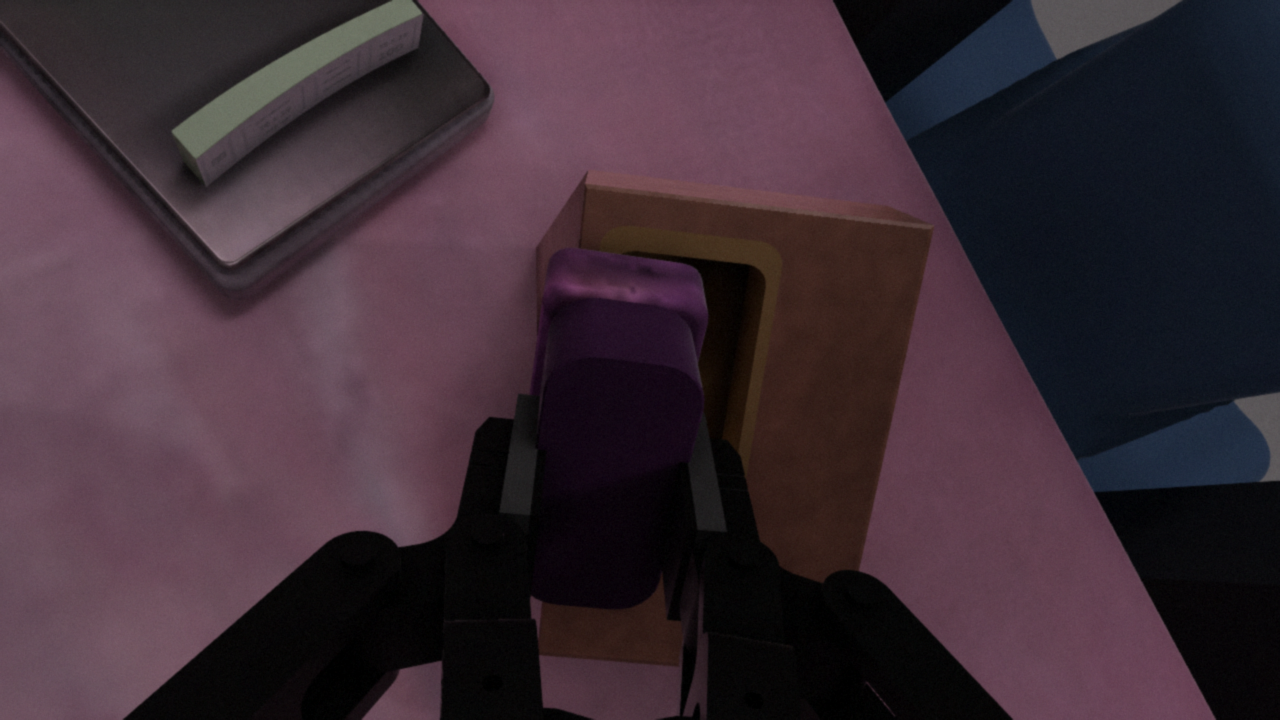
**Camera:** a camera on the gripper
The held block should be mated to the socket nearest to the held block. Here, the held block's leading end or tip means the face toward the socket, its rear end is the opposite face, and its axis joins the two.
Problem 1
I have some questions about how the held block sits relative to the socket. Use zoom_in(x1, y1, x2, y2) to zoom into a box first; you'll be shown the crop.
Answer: zoom_in(310, 80, 910, 680)
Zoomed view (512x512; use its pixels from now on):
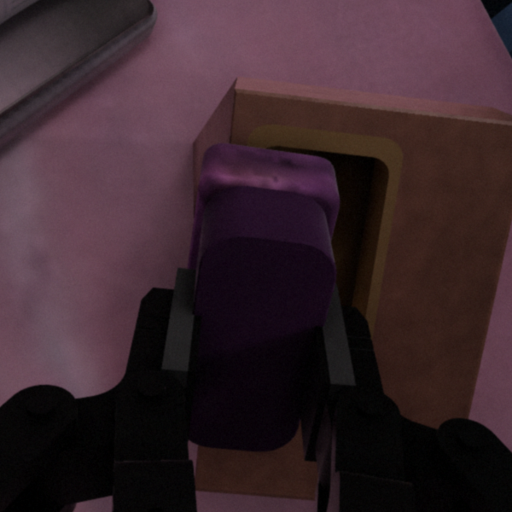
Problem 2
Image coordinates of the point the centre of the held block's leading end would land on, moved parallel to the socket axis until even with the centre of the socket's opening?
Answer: (252, 244)
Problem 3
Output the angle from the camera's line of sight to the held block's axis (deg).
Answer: 32.7
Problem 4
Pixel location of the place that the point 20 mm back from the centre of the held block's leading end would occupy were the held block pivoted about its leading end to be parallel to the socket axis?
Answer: (252, 281)
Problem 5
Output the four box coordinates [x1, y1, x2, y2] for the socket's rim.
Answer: [232, 143, 391, 381]
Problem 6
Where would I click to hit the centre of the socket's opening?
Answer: (308, 268)
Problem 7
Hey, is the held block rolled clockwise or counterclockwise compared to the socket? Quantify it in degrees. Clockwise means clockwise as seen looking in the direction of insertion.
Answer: 2.4° clockwise
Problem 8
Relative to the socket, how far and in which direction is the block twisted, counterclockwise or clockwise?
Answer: It's twisted 2.4° clockwise.
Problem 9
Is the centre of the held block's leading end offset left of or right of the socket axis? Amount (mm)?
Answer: 15 mm left
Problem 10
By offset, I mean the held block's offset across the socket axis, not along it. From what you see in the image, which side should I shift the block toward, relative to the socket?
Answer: The right
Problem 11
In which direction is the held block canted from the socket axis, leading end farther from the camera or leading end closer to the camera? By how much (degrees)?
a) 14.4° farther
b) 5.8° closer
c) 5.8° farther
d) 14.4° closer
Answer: d
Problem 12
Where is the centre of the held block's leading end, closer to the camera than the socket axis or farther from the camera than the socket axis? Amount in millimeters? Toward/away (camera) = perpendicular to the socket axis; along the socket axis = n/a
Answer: 9 mm closer
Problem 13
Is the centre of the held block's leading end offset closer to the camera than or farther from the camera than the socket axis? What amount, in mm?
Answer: 9 mm closer
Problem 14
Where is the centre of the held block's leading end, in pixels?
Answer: (252, 255)
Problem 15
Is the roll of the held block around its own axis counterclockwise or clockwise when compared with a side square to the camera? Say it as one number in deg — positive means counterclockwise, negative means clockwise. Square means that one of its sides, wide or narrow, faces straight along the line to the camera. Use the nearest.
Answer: -10.0
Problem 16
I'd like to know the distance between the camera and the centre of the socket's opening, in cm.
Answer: 21.0 cm
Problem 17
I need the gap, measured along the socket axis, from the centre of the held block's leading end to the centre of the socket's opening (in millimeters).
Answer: 9
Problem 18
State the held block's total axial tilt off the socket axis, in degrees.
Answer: 14.4
